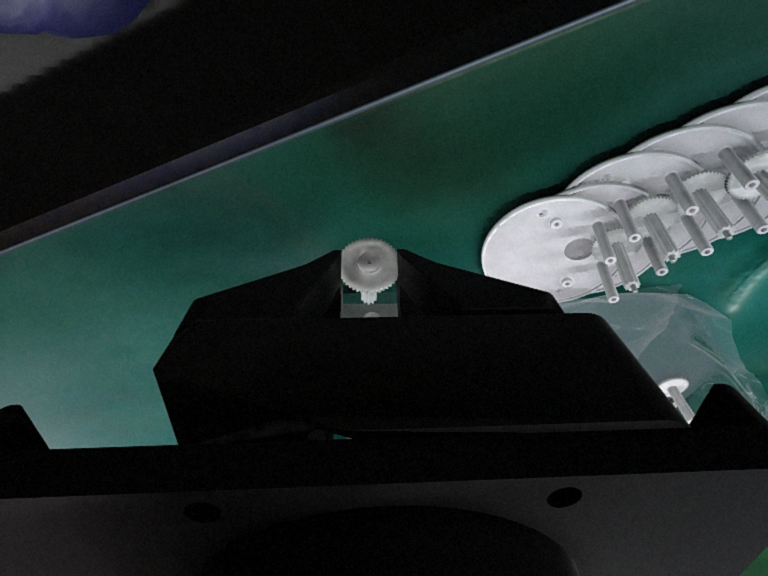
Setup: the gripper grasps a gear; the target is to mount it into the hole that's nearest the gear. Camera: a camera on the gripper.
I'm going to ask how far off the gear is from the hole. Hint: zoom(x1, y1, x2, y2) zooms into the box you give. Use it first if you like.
zoom(320, 250, 420, 350)
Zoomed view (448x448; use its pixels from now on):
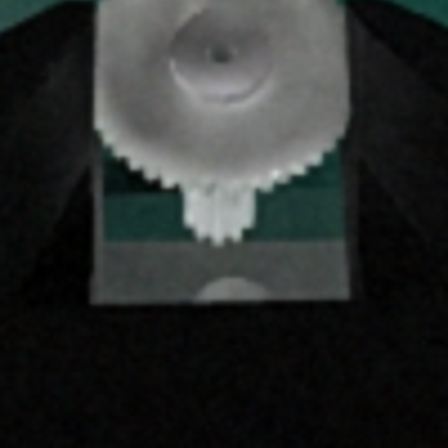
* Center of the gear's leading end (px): (219, 213)
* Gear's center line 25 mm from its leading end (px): (221, 67)
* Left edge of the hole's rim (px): (188, 326)
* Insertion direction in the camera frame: [0.05, 0.45, 0.89]
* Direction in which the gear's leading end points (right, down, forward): [-0.04, 0.46, 0.89]
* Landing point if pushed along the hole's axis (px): (231, 281)

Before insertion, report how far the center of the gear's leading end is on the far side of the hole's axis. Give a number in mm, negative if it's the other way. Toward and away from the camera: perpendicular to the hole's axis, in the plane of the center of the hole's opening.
3.6

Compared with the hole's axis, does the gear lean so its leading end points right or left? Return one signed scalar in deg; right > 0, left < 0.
-4.8

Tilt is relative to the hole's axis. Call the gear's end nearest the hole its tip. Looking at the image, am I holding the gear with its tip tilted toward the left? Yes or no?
Yes
